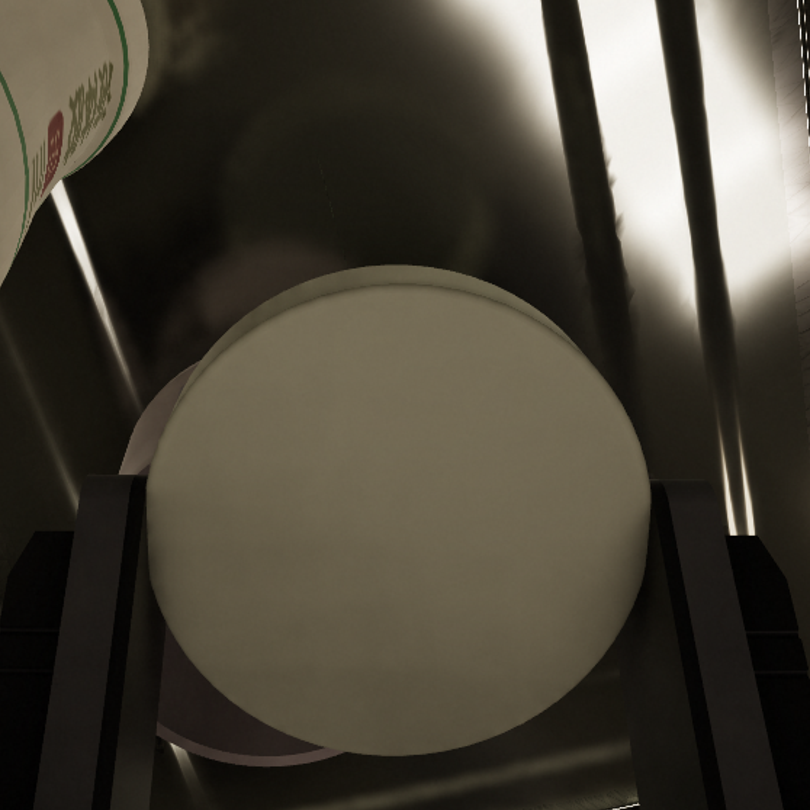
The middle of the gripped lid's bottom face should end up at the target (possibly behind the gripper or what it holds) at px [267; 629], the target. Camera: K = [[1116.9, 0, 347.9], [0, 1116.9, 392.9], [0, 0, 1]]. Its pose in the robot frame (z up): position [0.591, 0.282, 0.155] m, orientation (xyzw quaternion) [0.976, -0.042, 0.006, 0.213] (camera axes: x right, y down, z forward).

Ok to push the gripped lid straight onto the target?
No. Tilt the gripped lid's rear end 8° away from the viewer, pivoting on its leading end. Move the gripped lid 15.3 mm to the left and 23.3 mm away from the viewer. Then guide it straight on.

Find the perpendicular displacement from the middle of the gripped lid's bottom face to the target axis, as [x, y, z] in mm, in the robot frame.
[-16.9, -22.1, 0.0]

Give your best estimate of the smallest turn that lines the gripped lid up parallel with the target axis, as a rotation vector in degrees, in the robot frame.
[8, 0, 0]

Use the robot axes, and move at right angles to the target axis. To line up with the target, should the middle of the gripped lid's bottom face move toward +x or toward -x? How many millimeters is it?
-x, 16.9 mm

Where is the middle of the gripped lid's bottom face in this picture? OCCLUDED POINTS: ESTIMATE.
x=392, y=495

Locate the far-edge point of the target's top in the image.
x=273, y=767

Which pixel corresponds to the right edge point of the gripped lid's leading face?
x=625, y=492

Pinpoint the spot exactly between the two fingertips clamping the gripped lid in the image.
x=394, y=542

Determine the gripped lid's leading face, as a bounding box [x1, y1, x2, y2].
[159, 264, 626, 701]

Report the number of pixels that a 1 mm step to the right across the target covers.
7.9

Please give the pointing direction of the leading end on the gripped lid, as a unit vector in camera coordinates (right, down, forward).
[-0.01, -0.28, 0.96]

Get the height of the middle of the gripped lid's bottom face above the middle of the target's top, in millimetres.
7.2 mm

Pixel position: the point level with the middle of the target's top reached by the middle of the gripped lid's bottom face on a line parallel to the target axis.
x=388, y=465

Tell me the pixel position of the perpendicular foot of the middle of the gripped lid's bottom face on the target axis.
x=265, y=666

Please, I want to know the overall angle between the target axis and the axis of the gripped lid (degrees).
8°
